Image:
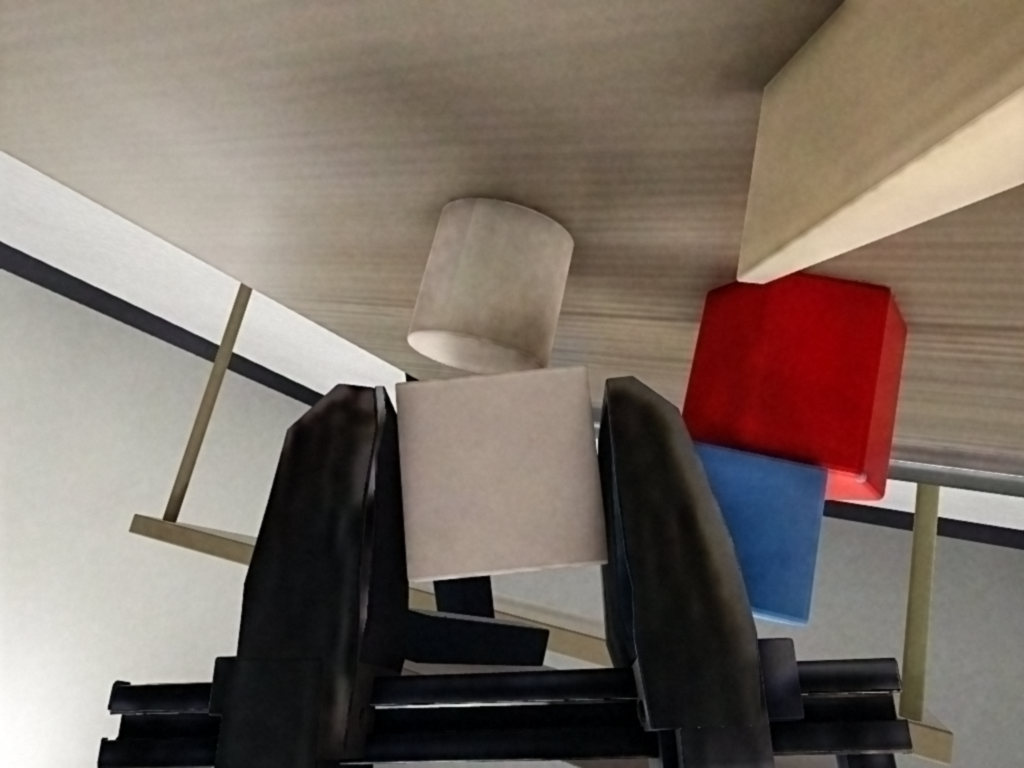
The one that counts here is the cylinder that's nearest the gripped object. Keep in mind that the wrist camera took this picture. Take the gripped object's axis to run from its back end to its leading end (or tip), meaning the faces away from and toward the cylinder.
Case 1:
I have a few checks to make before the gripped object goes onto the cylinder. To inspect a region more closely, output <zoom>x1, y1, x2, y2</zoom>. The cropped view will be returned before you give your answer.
<zoom>320, 230, 700, 610</zoom>
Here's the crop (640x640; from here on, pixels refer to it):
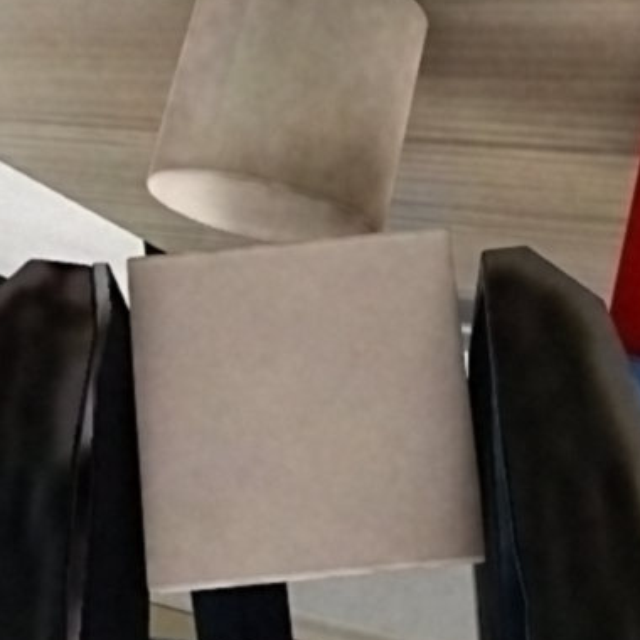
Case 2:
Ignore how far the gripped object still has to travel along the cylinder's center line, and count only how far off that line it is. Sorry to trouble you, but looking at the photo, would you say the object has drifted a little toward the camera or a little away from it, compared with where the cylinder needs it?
toward
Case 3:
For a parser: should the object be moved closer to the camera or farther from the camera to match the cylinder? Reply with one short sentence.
It should be moved farther from the camera.
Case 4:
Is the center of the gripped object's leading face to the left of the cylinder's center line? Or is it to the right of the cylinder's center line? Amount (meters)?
right, 0.0071 m
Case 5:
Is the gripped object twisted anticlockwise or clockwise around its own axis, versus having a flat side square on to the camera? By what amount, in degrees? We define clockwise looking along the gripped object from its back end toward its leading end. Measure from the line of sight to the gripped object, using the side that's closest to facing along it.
anticlockwise, 1 degree
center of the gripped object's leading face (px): (302, 306)
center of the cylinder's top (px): (263, 215)
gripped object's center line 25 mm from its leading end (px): (324, 535)
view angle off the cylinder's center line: 76 degrees
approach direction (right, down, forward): [0.23, -0.95, 0.23]
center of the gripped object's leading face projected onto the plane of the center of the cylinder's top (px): (329, 195)
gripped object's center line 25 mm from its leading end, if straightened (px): (248, 530)
